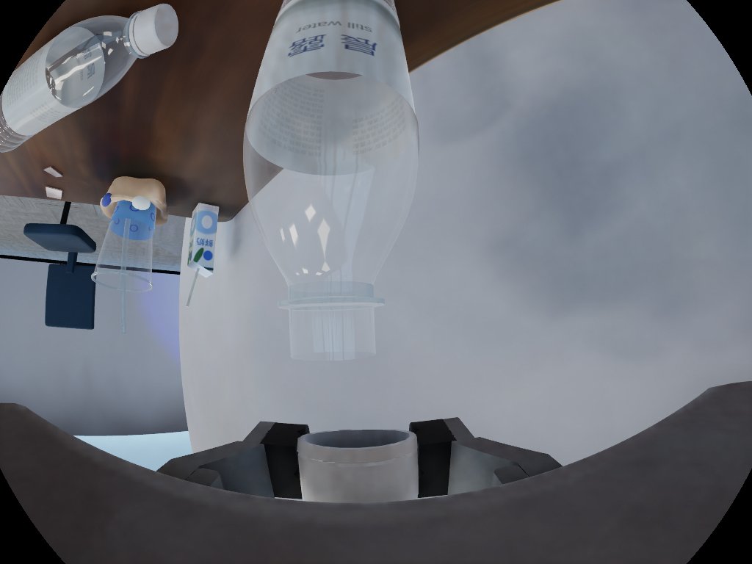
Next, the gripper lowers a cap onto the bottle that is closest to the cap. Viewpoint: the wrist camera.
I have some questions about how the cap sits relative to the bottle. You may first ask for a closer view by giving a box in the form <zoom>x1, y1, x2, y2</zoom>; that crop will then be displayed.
<zoom>230, 254, 540, 564</zoom>
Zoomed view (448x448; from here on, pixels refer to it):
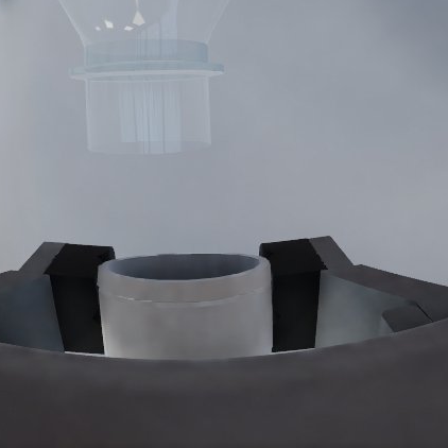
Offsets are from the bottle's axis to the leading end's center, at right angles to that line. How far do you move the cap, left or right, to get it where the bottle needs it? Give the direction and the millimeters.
5.2 mm left
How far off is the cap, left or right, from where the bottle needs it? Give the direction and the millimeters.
5.2 mm right
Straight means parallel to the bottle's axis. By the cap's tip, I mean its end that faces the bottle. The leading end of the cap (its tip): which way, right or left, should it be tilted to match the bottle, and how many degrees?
Left, 2°
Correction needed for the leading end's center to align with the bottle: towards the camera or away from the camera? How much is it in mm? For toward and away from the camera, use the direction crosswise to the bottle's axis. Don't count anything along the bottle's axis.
Can't tell exactly from this view: somewhere between 8.0 mm away and 23.0 mm away. A closer look or another angle would help.
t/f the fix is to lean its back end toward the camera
false
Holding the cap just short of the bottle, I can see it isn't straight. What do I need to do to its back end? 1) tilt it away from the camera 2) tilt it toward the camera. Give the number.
1
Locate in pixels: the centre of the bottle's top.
[146, 78]
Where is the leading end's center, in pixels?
[183, 264]
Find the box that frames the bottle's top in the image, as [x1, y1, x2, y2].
[69, 72, 223, 82]
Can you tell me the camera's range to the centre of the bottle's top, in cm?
8.9 cm
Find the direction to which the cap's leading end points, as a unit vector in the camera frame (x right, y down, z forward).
[-0.05, -0.94, 0.35]
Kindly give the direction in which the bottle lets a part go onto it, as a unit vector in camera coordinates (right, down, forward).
[-0.05, -0.99, 0.14]
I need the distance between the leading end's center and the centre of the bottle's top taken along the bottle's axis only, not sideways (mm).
35.2 mm
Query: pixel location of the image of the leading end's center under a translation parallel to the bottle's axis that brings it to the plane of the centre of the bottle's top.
[173, 72]
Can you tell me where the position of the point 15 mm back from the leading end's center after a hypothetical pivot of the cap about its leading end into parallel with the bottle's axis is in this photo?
[188, 332]
